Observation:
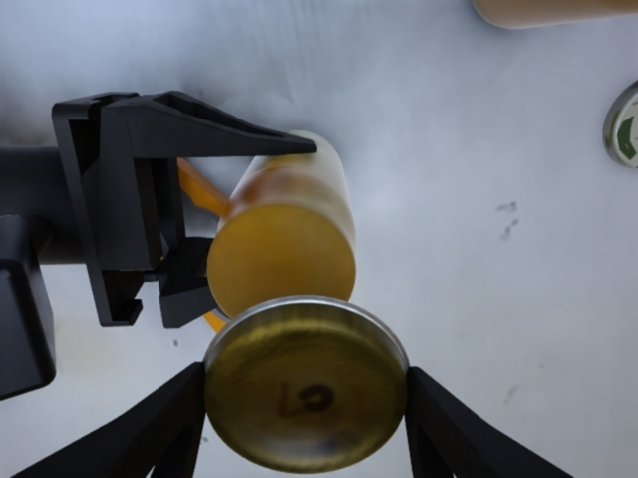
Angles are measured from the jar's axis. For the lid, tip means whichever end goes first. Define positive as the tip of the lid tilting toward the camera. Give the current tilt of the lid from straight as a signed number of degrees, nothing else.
-2
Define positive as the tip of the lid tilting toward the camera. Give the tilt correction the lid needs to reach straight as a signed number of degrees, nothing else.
2
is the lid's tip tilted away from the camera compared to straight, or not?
yes
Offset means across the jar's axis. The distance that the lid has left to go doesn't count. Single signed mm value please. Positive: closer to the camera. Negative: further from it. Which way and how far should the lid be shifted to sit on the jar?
14.0
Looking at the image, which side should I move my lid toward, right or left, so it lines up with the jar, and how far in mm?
Left, 10.9 mm
